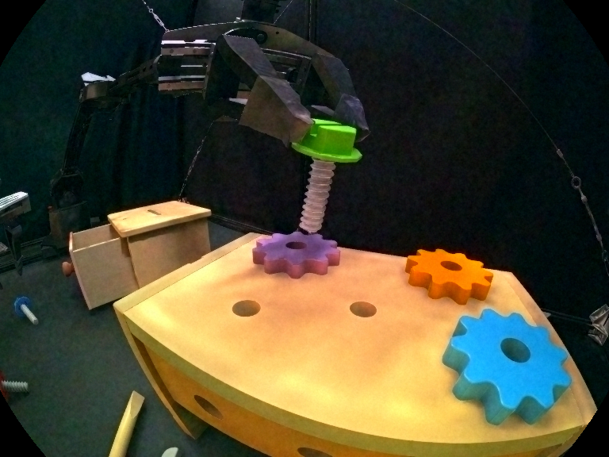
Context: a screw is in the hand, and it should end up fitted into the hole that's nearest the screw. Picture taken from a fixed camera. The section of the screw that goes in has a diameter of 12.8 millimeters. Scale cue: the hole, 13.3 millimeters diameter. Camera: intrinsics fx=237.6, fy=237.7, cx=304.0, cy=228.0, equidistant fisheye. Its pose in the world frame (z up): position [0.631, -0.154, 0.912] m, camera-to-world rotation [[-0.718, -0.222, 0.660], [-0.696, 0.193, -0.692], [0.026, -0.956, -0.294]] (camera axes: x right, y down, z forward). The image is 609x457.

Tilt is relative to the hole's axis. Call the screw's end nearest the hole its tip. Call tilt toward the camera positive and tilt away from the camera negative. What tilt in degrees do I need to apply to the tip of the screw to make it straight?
+17°
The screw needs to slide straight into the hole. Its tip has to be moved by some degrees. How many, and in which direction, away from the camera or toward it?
17 degrees, toward the camera.
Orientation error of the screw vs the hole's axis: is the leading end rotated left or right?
Left
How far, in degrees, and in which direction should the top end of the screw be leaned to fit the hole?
8° to the left
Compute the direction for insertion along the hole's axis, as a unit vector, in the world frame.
[0.00, 0.00, -1.00]
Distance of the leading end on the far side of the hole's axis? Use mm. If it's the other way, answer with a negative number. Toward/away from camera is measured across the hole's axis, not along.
-5.2
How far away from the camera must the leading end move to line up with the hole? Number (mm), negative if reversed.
5.2
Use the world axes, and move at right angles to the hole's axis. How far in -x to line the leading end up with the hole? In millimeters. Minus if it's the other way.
-8.6
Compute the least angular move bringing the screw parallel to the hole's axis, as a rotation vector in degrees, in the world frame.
[7, 18, 0]
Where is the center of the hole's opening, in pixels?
(296,245)
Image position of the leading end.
(308,227)
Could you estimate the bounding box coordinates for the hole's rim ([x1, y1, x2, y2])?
[285, 241, 307, 249]
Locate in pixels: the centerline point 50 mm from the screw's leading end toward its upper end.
(326,142)
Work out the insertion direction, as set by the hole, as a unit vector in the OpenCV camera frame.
[-0.03, 0.96, 0.29]
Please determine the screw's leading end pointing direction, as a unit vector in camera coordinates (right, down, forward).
[-0.16, 0.81, 0.56]
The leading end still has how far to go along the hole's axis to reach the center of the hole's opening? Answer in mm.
12.8 mm
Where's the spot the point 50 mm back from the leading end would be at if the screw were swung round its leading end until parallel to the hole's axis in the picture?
(311,139)
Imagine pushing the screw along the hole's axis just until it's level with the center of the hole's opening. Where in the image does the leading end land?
(307,248)
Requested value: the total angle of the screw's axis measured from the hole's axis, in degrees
19°
